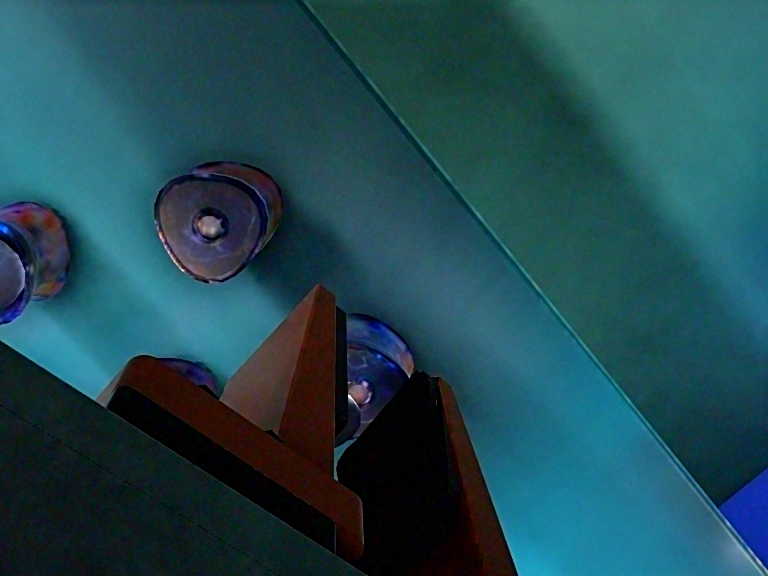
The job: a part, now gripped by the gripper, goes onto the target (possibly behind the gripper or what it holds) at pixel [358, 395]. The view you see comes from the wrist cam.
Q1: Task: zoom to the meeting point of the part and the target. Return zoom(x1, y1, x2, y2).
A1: zoom(190, 230, 480, 520)
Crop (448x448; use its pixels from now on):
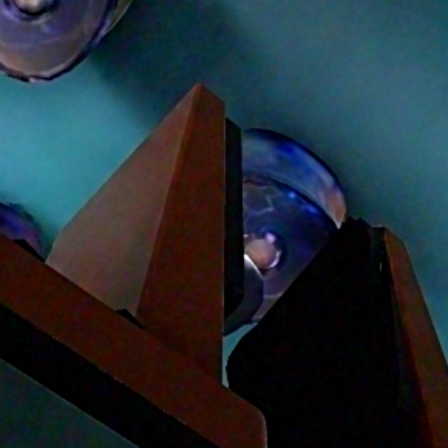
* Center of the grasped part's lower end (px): [185, 283]
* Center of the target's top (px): [260, 255]
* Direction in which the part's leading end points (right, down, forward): [0.12, -0.55, 0.83]
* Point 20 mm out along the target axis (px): [252, 323]
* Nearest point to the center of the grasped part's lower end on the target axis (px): [255, 299]
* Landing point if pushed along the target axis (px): [196, 240]
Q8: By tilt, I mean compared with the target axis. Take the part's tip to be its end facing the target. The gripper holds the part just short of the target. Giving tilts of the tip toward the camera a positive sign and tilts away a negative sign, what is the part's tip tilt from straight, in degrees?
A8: +18°
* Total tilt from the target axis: 18 degrees
